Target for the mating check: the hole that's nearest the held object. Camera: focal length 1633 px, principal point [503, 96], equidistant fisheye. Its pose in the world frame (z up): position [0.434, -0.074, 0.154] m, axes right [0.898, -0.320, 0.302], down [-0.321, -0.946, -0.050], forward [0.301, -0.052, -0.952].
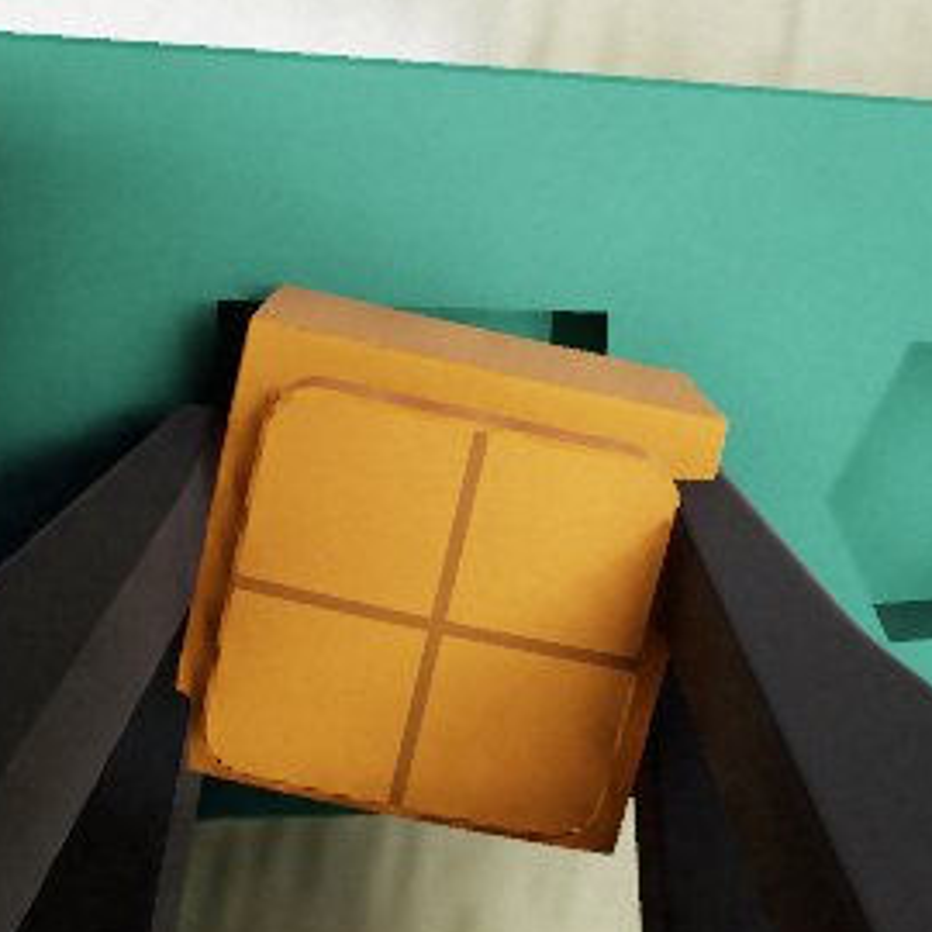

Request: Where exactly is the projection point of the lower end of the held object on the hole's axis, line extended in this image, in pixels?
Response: [434, 526]

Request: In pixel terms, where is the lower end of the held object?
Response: [438, 528]

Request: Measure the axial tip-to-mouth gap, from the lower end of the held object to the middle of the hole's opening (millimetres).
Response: 7.5 mm

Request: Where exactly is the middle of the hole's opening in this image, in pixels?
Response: [410, 507]

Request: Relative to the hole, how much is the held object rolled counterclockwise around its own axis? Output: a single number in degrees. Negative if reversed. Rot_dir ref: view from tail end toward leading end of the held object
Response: -9.5

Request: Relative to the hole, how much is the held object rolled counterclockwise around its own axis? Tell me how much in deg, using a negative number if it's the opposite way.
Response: -9.5

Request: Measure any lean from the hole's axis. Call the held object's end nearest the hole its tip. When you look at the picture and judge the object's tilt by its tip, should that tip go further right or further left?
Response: The tip should go further left.

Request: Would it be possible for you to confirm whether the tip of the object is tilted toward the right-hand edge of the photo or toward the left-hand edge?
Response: It is tilted toward the right-hand edge.

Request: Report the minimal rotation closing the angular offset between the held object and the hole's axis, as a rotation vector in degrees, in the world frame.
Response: [3, 16, 0]

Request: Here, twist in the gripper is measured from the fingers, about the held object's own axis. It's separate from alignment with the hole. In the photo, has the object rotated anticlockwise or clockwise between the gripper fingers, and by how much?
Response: It has rotated 9.5° clockwise between the fingers.

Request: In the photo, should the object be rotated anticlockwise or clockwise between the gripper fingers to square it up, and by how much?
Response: It should be rotated 9.5° anticlockwise between the fingers.

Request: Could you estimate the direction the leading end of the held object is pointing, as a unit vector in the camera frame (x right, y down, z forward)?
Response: [-0.03, 0.00, 1.00]

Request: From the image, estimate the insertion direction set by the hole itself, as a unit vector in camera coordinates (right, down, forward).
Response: [-0.30, 0.05, 0.95]

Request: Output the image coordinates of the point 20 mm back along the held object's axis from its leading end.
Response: [437, 607]

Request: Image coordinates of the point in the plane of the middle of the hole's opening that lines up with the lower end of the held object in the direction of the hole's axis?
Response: [414, 509]

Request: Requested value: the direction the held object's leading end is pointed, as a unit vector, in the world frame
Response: [0.27, -0.04, -0.96]

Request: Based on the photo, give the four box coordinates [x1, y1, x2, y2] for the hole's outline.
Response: [205, 299, 608, 703]

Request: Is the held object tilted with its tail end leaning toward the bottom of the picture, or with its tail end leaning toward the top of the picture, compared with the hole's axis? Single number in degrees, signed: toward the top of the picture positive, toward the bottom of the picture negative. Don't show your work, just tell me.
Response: -2.8

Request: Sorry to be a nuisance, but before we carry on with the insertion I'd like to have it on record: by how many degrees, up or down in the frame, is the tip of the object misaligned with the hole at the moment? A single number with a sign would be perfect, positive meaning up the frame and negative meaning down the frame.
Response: +2.8°
